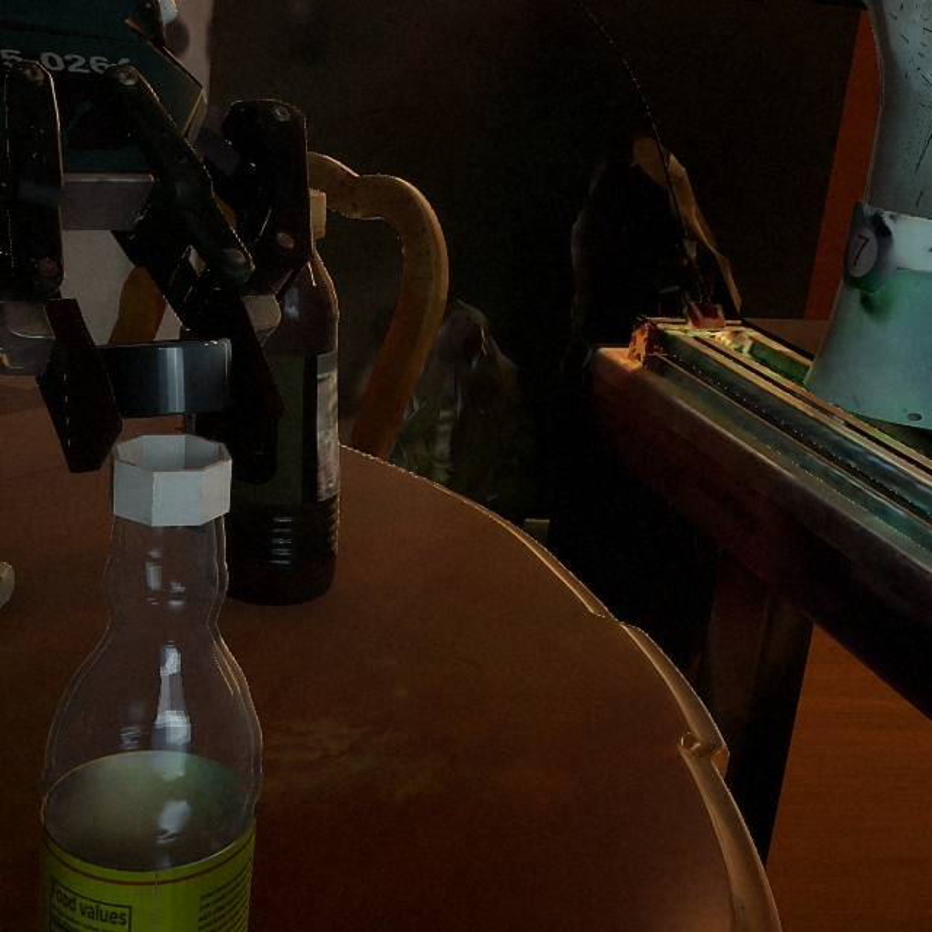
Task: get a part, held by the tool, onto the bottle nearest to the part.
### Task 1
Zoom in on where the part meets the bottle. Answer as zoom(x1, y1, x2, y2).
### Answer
zoom(40, 290, 260, 510)
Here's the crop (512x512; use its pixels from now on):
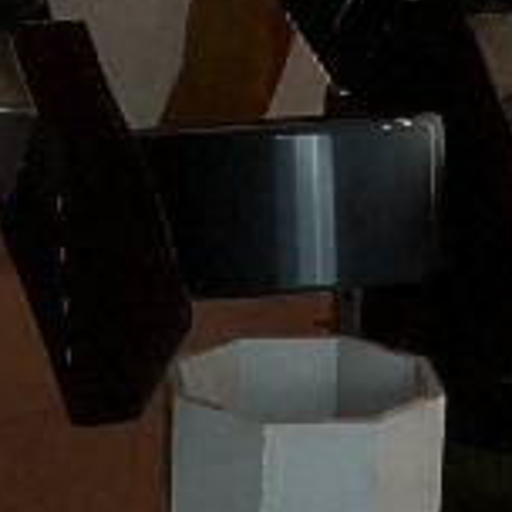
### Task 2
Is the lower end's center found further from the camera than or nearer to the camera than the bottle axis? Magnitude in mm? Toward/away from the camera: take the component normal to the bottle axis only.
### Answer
7.8 mm further
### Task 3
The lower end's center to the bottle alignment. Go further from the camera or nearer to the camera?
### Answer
nearer
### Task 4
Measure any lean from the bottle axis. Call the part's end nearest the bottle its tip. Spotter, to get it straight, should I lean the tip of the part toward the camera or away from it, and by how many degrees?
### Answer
Away from the camera, 13°
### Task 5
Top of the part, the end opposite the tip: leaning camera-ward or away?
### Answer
Away
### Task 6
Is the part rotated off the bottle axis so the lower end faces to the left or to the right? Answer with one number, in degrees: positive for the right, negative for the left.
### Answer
7
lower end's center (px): [286, 284]
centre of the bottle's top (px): [306, 376]
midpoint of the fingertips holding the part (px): [333, 363]
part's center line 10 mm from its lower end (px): [278, 189]
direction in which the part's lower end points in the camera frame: [0.06, 0.99, 0.12]
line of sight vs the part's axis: 86°
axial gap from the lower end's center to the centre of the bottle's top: 7.6 mm
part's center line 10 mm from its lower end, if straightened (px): [290, 193]
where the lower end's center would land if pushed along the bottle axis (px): [283, 351]
